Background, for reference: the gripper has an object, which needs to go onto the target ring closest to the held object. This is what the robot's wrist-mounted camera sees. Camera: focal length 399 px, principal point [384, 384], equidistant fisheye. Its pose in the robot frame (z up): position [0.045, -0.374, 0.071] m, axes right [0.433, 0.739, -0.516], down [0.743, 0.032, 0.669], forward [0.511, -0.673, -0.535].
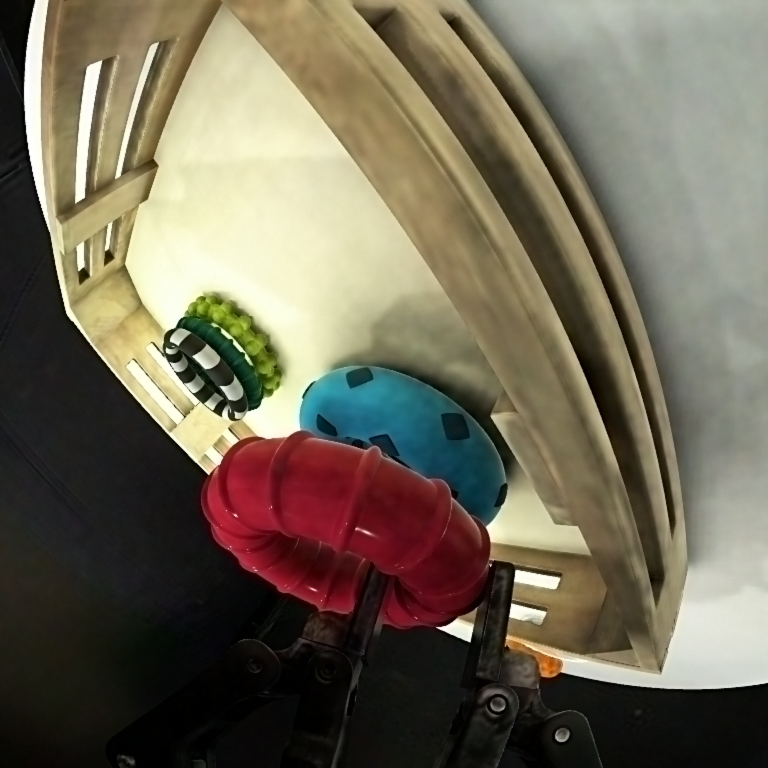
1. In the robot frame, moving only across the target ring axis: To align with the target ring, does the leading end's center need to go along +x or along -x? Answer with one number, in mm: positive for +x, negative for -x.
18.6
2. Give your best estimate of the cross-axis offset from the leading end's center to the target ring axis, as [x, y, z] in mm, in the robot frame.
[18.6, -15.2, 0.0]
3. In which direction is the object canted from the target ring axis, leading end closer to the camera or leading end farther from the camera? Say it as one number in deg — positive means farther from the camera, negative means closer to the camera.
13
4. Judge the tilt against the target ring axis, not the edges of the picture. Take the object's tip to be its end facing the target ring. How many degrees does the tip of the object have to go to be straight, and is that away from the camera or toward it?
13°, toward the camera
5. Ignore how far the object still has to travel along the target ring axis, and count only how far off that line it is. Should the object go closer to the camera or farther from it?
Farther
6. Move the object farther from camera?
Yes
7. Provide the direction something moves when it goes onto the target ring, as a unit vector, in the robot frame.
[0.00, 0.00, -1.00]
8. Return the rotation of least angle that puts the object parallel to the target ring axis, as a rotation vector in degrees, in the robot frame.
[17, 1, 0]
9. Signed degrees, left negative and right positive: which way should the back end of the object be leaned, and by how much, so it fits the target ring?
-12°
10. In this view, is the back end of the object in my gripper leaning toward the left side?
No
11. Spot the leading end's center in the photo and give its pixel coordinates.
[355, 513]
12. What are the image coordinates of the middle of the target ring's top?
[379, 488]
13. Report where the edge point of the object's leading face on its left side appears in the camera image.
[244, 461]
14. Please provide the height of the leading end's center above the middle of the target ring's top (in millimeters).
21.5 mm
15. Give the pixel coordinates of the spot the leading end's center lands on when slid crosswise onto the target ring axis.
[351, 529]
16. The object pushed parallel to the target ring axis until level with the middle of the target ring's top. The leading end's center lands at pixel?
[387, 466]
